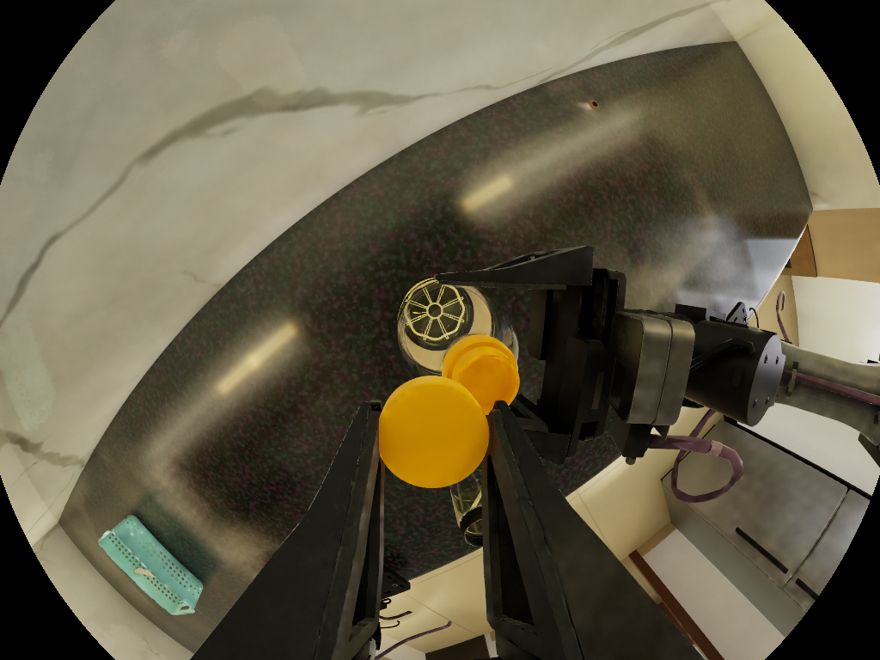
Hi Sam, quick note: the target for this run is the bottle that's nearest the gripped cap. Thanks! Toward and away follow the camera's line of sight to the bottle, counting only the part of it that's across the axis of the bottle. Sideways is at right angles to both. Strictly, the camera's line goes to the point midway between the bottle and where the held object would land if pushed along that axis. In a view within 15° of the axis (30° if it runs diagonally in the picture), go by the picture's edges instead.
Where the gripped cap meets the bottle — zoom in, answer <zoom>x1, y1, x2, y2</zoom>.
<zoom>270, 220, 630, 580</zoom>
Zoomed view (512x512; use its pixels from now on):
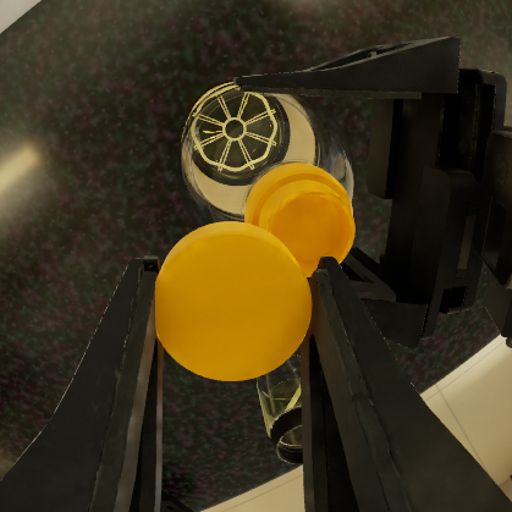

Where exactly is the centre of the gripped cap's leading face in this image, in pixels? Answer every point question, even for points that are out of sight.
[230, 292]

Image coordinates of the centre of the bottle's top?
[311, 235]

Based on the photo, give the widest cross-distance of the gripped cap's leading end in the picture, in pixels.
144 px

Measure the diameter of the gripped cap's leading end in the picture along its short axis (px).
136 px

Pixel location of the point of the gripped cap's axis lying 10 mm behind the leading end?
[231, 307]

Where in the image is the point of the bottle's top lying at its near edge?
[294, 193]

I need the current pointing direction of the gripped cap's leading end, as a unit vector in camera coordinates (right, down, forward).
[-0.06, 0.02, 1.00]

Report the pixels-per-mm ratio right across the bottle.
3.8

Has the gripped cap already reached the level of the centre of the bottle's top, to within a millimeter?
No

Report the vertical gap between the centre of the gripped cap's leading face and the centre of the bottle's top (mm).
28.3 mm

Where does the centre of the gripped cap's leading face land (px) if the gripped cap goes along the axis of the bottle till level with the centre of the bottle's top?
[222, 244]

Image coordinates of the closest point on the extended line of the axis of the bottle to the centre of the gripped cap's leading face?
[343, 278]

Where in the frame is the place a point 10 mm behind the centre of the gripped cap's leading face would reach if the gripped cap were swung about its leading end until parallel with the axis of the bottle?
[233, 316]

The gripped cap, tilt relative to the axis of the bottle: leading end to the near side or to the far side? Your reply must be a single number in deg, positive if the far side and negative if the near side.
10

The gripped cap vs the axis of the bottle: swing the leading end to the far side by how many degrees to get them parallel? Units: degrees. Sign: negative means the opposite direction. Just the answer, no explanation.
-10

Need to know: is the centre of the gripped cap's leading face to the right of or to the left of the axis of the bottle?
Left

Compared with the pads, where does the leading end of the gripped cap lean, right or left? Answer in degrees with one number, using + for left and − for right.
0
